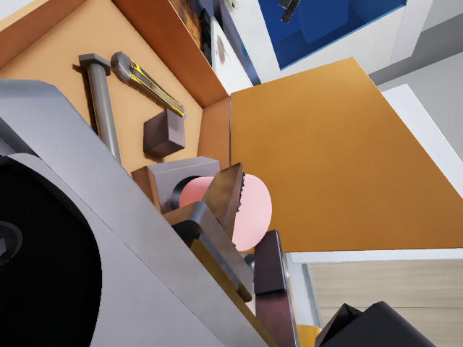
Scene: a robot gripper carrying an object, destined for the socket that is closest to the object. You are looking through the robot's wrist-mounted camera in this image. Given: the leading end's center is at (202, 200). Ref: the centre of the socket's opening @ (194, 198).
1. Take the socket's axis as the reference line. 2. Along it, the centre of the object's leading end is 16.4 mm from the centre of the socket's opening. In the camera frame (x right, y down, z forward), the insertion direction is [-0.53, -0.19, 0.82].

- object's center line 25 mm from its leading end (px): (214, 204)
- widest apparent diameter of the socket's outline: 48 px
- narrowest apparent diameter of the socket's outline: 41 px
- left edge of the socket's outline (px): (170, 203)
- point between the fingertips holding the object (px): (249, 206)
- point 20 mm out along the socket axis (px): (200, 204)
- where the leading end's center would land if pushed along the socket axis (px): (197, 196)
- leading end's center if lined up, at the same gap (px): (199, 203)
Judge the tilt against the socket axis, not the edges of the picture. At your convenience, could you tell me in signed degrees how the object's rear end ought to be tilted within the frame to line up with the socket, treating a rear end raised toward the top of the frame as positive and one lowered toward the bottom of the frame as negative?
-11°
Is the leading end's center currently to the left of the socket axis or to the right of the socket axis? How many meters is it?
right, 0.0037 m
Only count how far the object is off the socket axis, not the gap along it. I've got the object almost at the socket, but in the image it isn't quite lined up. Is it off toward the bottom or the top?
top
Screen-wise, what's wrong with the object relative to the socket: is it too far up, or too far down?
It's too far up on the screen.
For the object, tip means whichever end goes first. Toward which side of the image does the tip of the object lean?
Left
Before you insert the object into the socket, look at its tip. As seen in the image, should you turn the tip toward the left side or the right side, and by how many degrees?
The right side, 4 degrees
